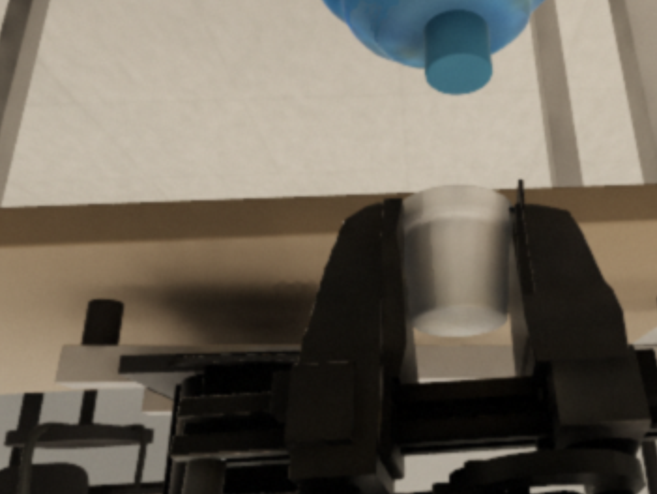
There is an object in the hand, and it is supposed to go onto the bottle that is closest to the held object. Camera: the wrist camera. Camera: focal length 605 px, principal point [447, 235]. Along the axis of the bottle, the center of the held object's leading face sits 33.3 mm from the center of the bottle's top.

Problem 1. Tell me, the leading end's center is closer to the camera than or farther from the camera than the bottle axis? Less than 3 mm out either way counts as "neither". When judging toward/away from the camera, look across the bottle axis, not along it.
neither
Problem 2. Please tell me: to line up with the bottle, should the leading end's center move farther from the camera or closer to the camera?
closer
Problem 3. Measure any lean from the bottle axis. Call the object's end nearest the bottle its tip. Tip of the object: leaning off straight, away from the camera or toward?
Away
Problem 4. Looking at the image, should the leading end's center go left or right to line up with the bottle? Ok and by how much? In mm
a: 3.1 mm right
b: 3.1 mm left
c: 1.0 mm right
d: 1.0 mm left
a
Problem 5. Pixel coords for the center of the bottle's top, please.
[459, 76]
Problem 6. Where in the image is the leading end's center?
[454, 213]
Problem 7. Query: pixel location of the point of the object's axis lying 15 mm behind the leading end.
[457, 280]
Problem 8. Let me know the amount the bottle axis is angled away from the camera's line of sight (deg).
54
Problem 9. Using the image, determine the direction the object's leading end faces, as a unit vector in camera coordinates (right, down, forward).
[-0.04, -0.90, 0.44]
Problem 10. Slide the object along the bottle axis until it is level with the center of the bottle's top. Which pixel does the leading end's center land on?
[445, 81]
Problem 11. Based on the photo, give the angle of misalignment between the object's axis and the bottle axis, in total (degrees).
5
